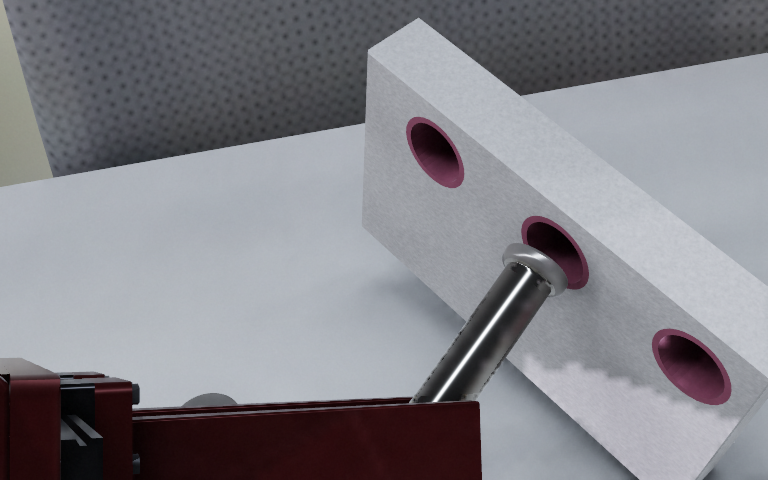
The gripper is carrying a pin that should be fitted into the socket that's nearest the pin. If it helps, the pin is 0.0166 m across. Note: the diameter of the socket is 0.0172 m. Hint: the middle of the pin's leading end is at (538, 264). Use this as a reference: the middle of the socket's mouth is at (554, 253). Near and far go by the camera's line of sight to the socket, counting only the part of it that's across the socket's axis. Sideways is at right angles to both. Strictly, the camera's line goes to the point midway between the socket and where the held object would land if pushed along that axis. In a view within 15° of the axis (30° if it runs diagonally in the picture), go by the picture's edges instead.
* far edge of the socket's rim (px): (540, 264)
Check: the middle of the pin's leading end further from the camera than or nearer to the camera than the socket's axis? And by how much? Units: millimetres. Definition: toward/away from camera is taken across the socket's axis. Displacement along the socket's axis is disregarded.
0.2 mm further
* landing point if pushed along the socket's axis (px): (553, 252)
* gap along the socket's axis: 5.0 mm
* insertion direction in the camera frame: [0.73, -0.54, 0.41]
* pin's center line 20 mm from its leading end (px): (491, 332)
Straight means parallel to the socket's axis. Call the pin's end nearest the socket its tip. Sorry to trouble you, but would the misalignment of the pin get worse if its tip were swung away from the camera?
No
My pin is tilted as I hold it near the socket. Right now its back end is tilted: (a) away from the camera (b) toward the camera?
a
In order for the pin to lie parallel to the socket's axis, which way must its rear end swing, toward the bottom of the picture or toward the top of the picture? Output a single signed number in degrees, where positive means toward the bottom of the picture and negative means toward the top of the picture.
-14
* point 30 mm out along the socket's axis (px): (464, 327)
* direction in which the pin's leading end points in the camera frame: [0.58, -0.76, 0.30]
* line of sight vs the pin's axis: 69°
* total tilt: 16°
